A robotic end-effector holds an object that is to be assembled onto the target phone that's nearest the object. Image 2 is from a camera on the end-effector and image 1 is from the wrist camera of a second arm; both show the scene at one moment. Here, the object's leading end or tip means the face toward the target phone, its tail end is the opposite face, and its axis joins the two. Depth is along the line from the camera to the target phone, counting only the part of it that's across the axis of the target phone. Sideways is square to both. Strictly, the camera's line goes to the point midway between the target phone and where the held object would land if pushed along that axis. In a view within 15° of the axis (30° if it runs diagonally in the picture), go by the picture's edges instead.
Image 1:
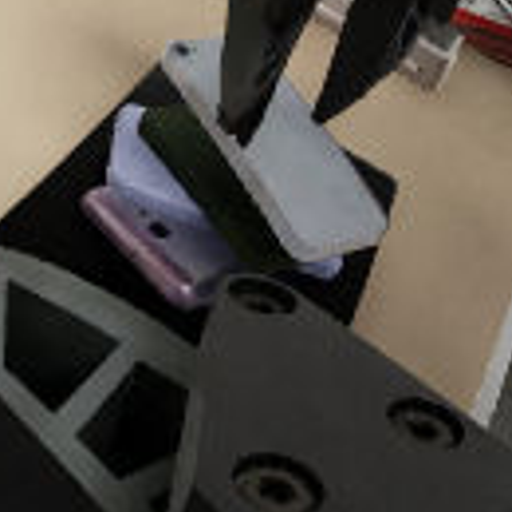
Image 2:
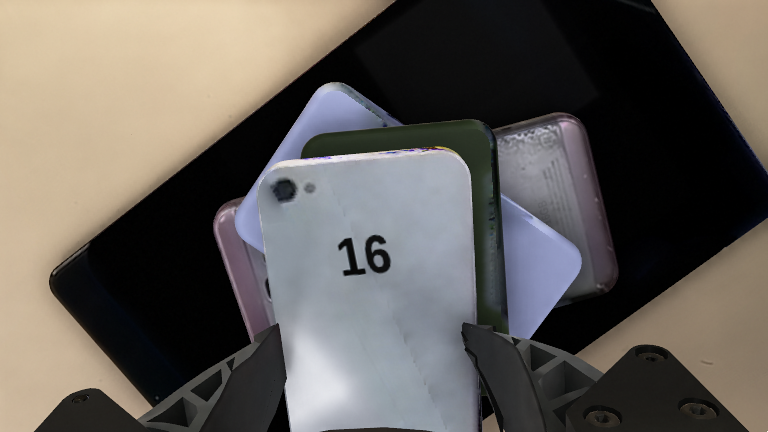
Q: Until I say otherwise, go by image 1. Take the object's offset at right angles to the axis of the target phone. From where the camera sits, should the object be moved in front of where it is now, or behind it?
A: behind

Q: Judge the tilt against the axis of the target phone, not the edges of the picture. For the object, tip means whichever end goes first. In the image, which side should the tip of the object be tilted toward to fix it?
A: Right

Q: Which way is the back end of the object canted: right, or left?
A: It's canted right.

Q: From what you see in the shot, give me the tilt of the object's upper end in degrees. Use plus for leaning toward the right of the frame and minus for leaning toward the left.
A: 5.4°

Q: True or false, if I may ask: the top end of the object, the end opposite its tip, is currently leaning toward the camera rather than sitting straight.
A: True

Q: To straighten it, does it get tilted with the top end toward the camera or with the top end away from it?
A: Top away
